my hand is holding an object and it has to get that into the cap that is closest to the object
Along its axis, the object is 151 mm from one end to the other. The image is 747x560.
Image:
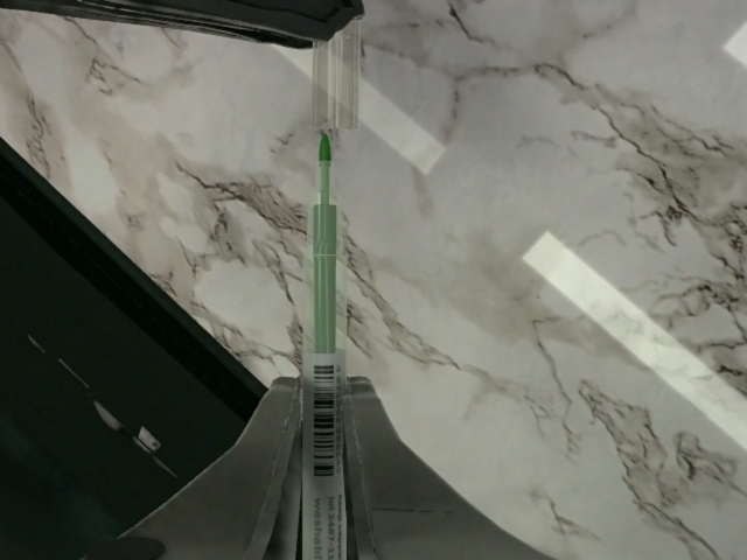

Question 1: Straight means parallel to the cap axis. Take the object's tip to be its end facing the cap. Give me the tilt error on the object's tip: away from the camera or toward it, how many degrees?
Away from the camera, 10°
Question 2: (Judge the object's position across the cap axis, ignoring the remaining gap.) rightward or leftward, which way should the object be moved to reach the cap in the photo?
rightward
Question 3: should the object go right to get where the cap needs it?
yes
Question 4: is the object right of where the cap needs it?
no
